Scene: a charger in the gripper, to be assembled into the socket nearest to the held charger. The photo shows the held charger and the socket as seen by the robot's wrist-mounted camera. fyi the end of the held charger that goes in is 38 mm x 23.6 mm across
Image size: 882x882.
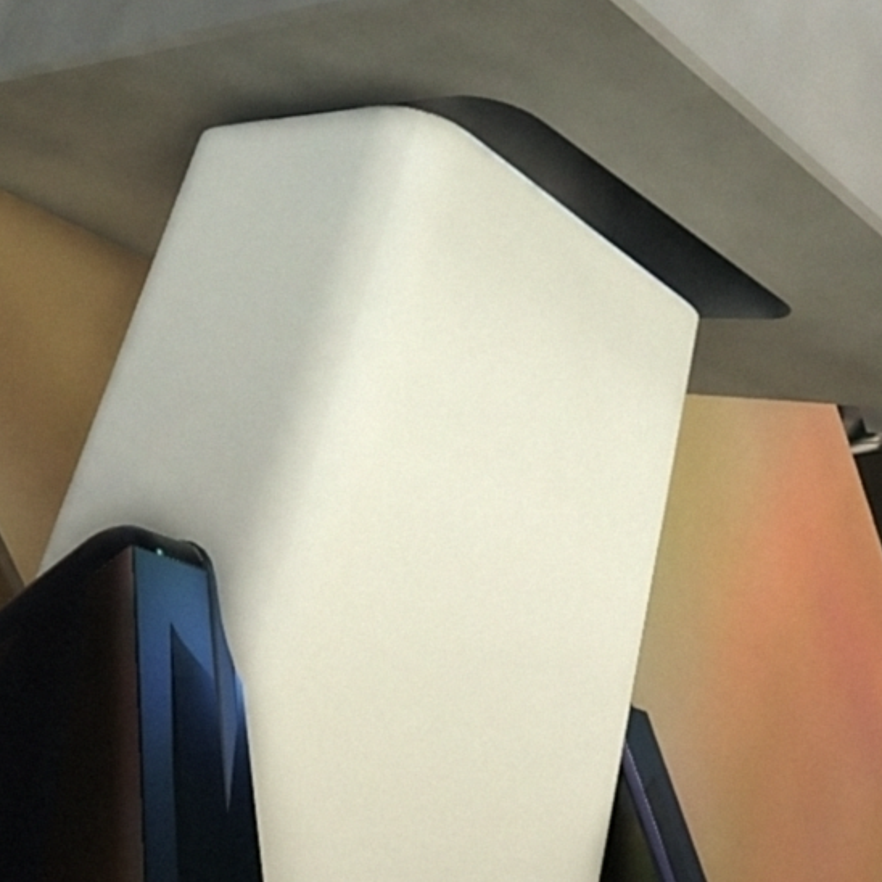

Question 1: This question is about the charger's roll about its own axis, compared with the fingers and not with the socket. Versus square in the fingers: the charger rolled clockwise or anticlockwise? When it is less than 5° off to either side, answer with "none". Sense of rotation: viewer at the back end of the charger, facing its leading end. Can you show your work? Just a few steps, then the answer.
Across its leading end, its midline runs from [357, 227] to [592, 220]
Square in the fingers, that would run from [359, 229] to [590, 218]
So it's rolled about 1° clockwise
So: none
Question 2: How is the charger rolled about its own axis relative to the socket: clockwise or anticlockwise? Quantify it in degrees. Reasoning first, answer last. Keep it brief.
Across its leading end, its midline runs from [357, 227] to [592, 220]
Matched to the socket, that would run from [361, 230] to [588, 217]
So it's rolled about 2° clockwise
So: Clockwise, 2°
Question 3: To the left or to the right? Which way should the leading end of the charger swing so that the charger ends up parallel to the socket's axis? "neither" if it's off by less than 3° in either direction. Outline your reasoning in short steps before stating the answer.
Leading end at [466, 224]
30 mm back along its center line: [352, 644]
If it were straight, that would be at [350, 643]
The difference has a component of 2.2 px to the right
At about 15.13 px/mm, that's 2.2 / 15.13 = 0.1 mm
Its back end leans asin(0.1 / 30) = 0° that way
So: neither
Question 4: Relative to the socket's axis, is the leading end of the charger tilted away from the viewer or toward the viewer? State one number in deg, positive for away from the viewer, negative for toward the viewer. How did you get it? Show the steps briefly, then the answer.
If it were straight, the charger would be seen about 72° from end-on
It's seen about 72° from end-on
Its back end leans 72 - 72 = 0°
So: 0
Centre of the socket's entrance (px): [538, 224]
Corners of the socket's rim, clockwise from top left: [240, 121], [498, 88], [815, 320], [565, 314]
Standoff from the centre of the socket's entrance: 1.4 mm
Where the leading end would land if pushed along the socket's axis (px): [471, 207]
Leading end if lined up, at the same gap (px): [534, 241]
